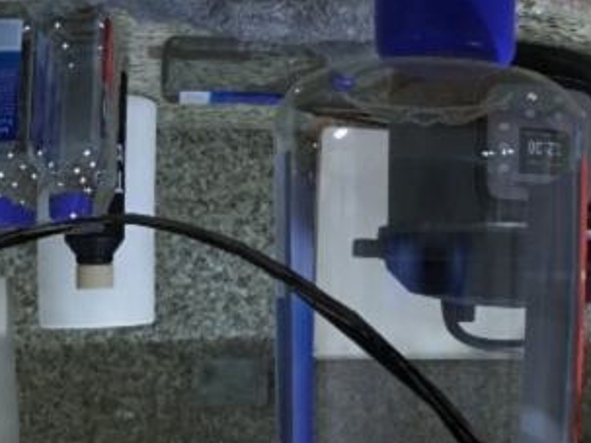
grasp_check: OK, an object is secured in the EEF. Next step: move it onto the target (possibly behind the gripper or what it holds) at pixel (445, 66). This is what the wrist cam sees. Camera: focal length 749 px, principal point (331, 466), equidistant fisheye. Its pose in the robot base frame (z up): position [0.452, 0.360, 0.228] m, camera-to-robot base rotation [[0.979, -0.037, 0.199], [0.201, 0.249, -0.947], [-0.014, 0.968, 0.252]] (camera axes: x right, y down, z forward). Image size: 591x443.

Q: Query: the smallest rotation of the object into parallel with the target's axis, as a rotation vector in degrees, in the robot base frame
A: [0, -1, 0]
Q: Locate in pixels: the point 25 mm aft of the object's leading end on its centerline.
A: (427, 200)
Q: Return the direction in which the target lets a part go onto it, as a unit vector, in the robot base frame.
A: [0.00, 0.00, -1.00]
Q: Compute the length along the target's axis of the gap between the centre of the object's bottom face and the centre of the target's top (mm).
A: 6.3
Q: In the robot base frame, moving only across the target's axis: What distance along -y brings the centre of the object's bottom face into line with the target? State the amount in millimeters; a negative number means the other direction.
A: 4.1
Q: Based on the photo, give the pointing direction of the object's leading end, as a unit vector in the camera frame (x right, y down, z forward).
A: [0.00, -0.97, -0.25]
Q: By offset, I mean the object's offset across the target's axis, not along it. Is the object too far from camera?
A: No
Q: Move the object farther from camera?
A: Yes
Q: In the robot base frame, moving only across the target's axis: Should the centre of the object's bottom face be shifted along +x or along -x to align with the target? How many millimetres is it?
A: 5.7 mm +x
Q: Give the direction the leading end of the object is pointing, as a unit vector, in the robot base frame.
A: [-0.01, 0.00, -1.00]
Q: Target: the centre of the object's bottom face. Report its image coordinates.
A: (426, 86)
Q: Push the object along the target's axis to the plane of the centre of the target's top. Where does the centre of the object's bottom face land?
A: (426, 58)
